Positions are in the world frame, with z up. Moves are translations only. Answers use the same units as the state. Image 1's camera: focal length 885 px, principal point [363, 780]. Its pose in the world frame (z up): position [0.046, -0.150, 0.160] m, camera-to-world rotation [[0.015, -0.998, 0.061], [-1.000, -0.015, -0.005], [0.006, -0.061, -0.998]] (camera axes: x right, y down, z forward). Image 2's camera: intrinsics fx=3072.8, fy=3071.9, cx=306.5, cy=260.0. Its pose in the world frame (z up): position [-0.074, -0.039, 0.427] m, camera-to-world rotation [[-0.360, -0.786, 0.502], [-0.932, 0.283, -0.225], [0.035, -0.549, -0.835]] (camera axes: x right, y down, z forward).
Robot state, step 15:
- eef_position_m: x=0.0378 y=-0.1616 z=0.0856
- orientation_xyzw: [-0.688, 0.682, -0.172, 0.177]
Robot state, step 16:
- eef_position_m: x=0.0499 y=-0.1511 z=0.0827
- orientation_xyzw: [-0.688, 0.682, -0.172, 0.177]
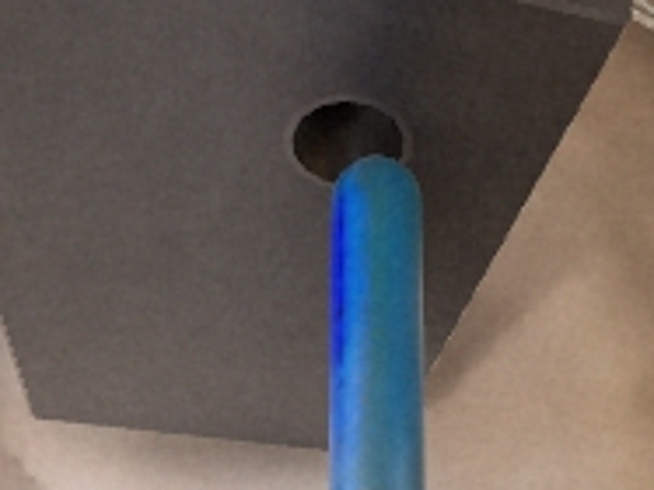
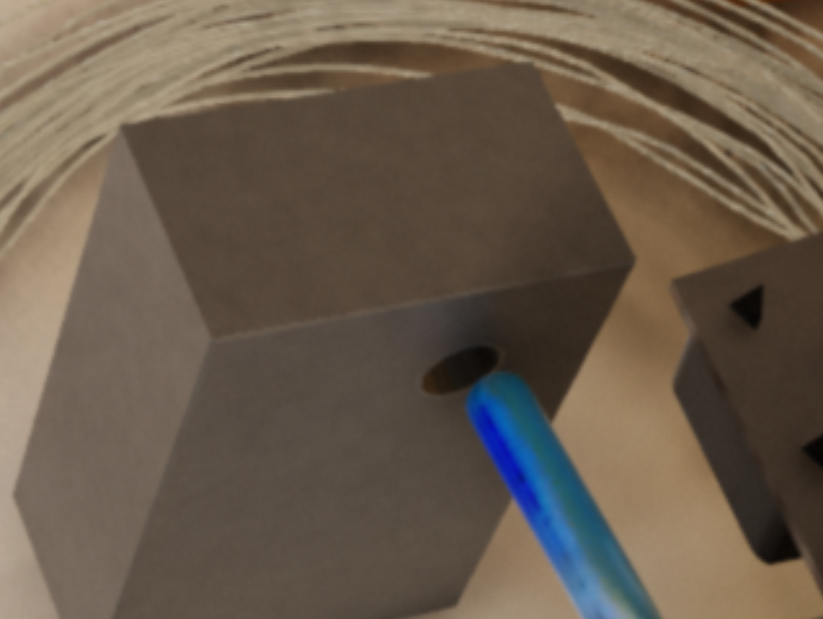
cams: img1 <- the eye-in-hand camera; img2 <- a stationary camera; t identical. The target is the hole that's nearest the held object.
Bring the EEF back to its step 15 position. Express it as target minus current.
x=-0.0121 y=-0.0105 z=0.0029
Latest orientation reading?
[-0.688, 0.682, -0.172, 0.177]
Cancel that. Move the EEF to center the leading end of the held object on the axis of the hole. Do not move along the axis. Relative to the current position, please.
x=0.0000 y=0.0029 z=0.0003
